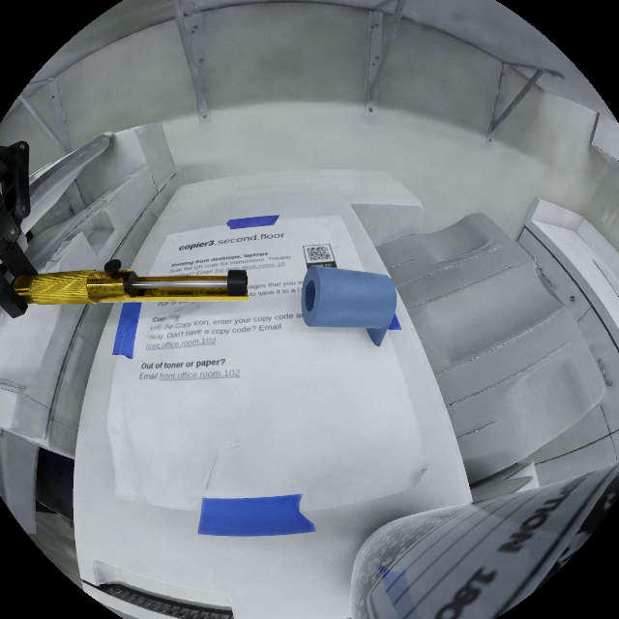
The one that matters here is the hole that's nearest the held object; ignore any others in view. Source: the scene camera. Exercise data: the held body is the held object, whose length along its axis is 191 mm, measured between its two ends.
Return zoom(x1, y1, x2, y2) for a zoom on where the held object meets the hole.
zoom(150, 190, 380, 420)
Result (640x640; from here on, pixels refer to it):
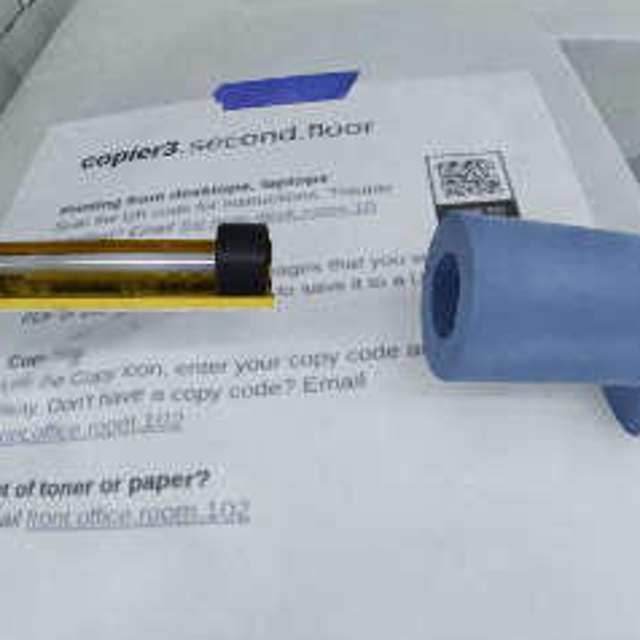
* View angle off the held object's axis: 87°
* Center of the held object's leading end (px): [273, 267]
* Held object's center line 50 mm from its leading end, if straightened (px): [30, 254]
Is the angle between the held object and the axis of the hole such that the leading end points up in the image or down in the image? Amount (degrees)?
Up, 3°
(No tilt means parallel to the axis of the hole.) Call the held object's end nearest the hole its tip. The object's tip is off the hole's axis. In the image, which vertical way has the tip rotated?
Up
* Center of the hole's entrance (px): [444, 295]
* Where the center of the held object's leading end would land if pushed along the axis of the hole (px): [444, 279]
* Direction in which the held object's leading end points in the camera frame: [0.96, 0.00, 0.29]
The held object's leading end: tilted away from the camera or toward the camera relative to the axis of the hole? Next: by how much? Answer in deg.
Toward, 1°
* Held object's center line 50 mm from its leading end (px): [31, 267]
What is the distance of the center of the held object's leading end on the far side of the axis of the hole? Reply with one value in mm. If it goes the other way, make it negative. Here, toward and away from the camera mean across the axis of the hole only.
0.9
